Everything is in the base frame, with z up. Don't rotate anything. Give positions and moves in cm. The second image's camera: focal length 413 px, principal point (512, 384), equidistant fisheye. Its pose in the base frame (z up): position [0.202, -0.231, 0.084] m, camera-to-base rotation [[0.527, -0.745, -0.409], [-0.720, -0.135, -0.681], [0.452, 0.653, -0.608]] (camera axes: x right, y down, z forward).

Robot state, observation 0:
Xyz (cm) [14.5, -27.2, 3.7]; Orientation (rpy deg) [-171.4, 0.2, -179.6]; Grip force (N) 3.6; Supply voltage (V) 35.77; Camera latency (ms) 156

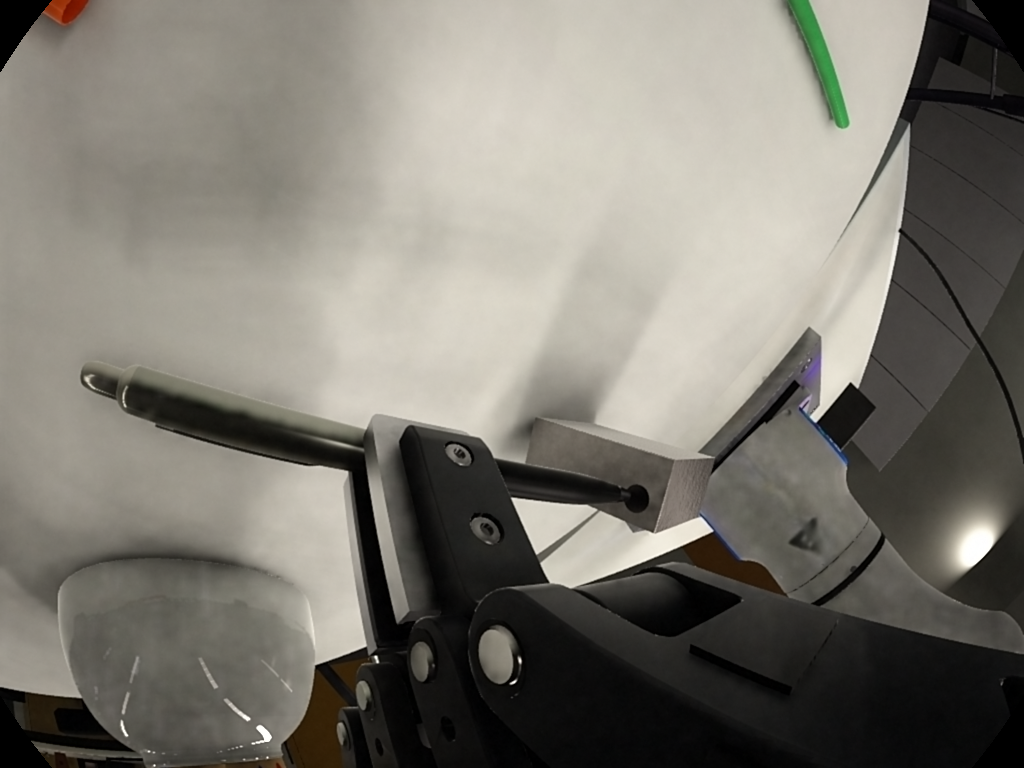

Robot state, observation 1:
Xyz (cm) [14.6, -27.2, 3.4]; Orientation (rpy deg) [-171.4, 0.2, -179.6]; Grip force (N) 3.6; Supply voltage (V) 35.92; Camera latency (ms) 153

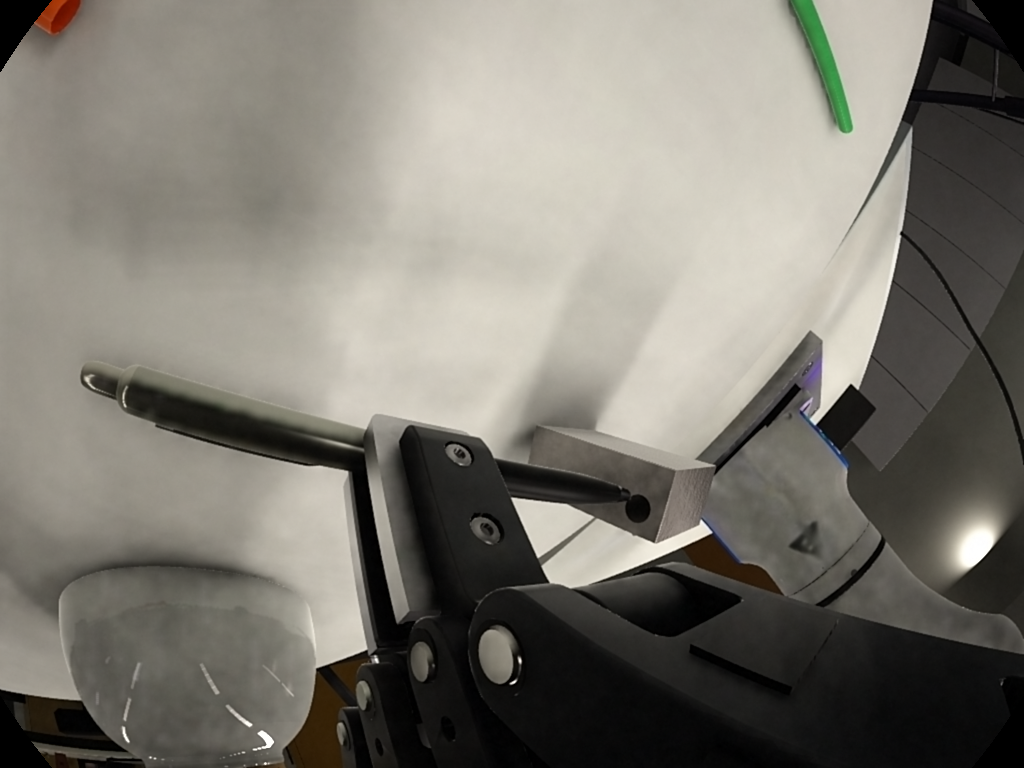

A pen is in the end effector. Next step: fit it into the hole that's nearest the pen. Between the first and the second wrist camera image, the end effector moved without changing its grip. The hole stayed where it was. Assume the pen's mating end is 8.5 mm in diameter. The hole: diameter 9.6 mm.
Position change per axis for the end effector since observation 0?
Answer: [0.1, 0.0, -0.3]

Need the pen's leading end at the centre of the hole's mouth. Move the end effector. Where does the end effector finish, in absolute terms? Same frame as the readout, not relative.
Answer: [14.1, -28.3, 3.7]
